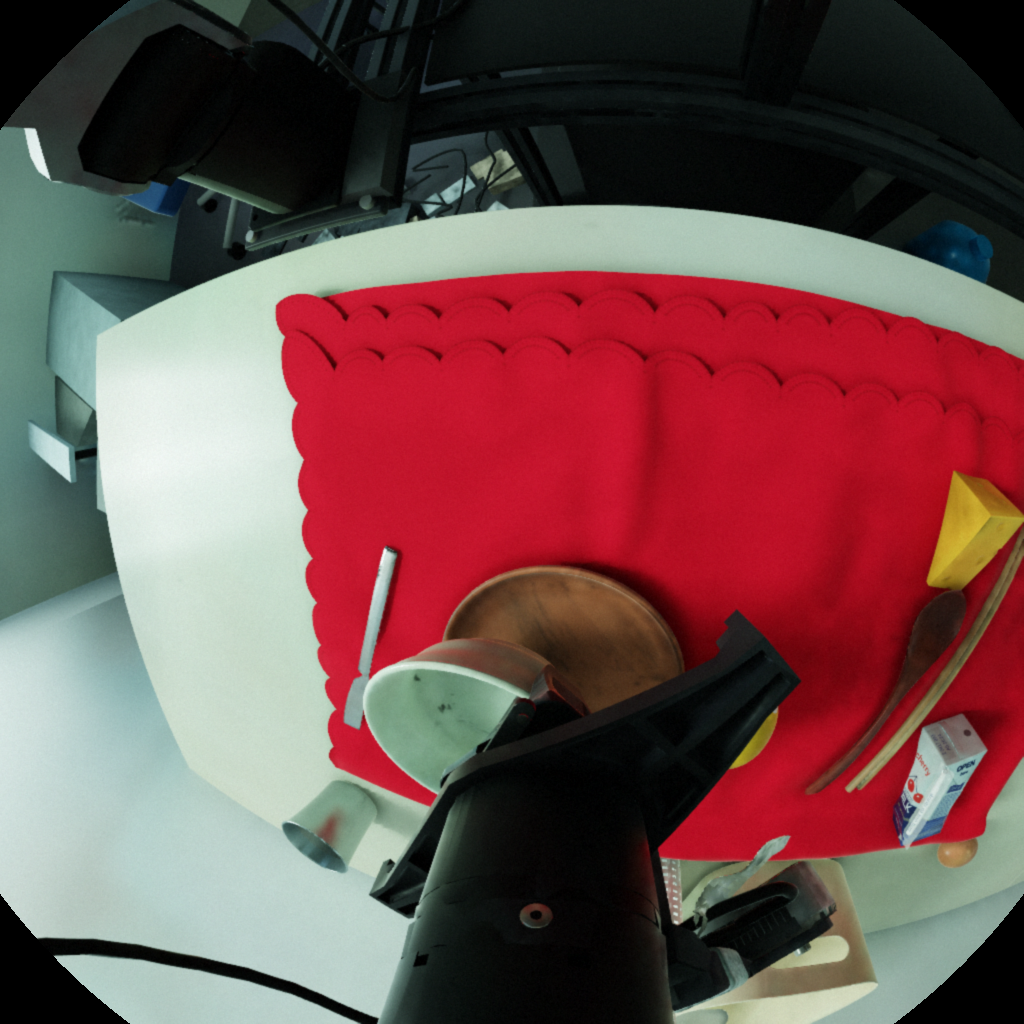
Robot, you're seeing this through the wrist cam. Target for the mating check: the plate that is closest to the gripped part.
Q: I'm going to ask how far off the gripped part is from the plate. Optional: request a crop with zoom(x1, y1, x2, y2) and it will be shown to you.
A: zoom(310, 470, 830, 990)
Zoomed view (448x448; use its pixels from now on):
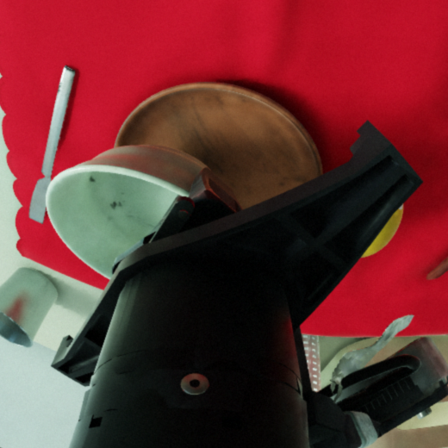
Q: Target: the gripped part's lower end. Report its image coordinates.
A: [166, 191]
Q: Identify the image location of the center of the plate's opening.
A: [212, 184]
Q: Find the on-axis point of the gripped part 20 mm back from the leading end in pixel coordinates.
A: [156, 212]
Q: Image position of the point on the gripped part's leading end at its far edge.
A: [153, 223]
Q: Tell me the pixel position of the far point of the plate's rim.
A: [181, 247]
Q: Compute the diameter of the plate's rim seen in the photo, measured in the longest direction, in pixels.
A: 205
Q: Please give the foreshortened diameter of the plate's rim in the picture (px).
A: 165
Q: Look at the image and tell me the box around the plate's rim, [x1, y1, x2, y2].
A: [117, 88, 318, 257]
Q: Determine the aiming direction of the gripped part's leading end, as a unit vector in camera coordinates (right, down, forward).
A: [0.31, -0.38, 0.87]
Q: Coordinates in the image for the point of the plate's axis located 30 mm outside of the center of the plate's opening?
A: [203, 211]
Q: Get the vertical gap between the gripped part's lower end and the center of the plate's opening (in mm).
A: 13
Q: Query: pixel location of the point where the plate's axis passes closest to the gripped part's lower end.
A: [208, 196]
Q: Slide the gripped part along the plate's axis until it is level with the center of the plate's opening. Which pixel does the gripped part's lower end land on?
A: [171, 180]
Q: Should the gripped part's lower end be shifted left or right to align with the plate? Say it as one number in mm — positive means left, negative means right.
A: -27
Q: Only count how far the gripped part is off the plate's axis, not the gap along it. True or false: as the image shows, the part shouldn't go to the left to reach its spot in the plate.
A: True
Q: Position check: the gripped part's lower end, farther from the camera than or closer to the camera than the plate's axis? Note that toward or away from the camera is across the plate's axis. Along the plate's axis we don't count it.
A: Farther
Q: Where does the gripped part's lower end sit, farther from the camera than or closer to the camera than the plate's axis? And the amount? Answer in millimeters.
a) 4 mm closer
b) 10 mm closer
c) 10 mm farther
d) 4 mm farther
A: c
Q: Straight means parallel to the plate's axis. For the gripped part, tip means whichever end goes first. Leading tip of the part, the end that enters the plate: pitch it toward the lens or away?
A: Away
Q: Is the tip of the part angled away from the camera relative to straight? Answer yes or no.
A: no
